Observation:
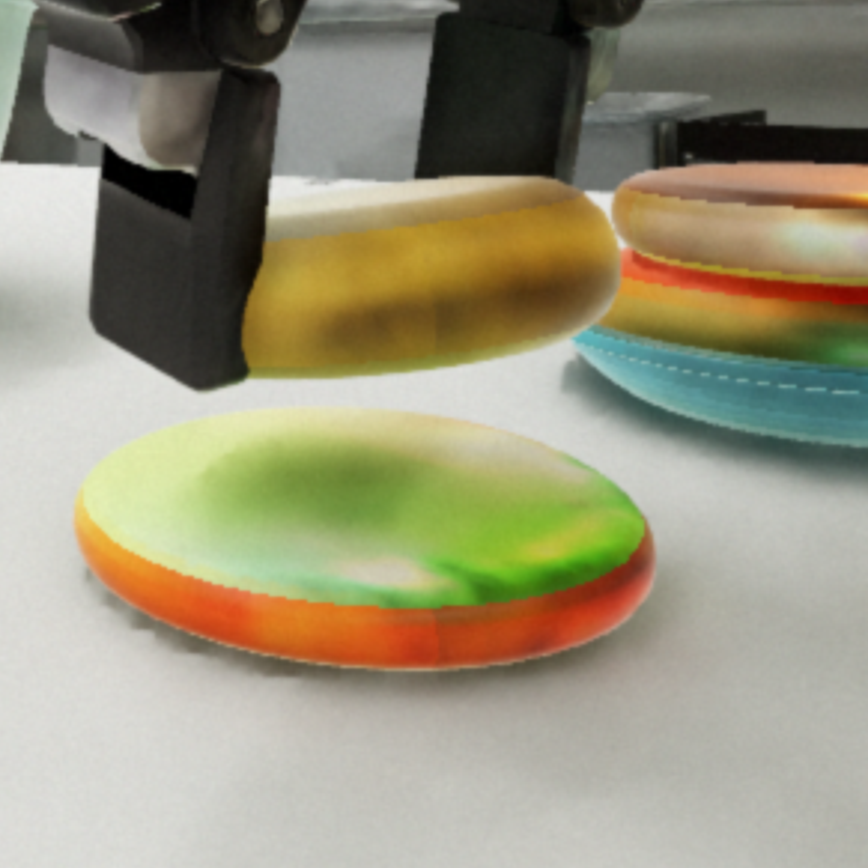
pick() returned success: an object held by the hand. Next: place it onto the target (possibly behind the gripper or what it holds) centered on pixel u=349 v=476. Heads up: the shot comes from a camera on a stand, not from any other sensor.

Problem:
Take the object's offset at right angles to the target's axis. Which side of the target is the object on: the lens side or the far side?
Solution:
the lens side
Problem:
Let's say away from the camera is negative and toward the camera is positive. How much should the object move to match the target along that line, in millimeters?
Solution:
-4.1 mm
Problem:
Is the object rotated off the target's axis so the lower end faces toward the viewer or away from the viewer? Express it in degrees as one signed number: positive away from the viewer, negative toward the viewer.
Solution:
-4
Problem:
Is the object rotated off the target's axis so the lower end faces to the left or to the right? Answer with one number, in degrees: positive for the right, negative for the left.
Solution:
+7
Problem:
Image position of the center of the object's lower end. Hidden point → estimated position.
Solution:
(368, 346)
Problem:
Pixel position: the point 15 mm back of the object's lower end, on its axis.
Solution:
(348, 230)
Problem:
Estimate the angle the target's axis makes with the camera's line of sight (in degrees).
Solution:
72 deg
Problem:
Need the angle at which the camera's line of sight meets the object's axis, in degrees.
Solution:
81 deg
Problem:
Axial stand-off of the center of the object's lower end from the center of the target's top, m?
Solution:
0.0183 m
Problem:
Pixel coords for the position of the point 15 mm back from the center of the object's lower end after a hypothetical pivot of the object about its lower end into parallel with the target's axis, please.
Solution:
(363, 230)
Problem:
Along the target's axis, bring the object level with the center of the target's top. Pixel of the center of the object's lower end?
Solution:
(373, 488)
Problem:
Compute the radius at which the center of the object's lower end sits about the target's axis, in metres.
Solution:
0.0051 m
